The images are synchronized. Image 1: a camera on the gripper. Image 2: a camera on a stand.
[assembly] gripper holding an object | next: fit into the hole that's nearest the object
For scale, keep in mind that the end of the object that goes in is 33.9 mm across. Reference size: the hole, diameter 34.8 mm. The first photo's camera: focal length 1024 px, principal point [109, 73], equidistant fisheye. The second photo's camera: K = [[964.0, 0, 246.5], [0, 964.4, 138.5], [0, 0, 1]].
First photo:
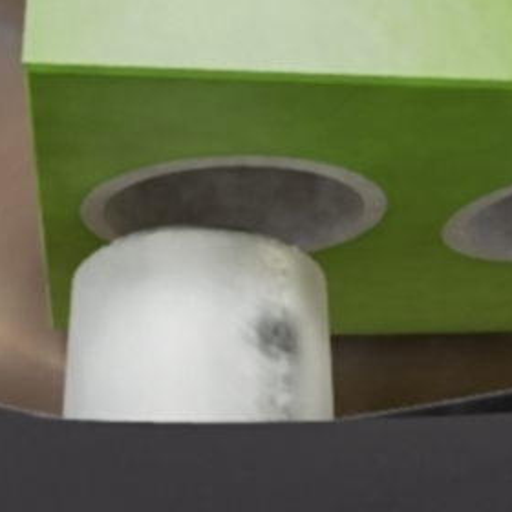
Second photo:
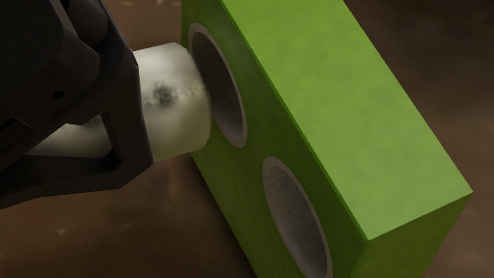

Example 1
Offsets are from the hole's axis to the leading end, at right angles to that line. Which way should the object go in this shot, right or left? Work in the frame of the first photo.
It should go right.
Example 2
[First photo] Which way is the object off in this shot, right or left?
It's off to the left.
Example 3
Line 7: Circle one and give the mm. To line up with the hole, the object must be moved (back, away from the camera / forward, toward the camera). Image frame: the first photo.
Forward, toward the camera, 6 mm
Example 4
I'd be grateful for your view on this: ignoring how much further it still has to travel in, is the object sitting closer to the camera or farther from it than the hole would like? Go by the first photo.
farther
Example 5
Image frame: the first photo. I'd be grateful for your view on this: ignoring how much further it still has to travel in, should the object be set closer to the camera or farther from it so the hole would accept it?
closer
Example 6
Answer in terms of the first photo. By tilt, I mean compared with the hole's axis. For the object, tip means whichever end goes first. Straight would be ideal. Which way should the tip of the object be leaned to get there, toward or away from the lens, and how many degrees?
Toward the lens, 10°
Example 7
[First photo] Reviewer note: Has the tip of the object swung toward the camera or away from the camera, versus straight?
The tip has swung 10° away from the camera.
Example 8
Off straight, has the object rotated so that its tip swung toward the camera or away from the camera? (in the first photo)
Away from the camera
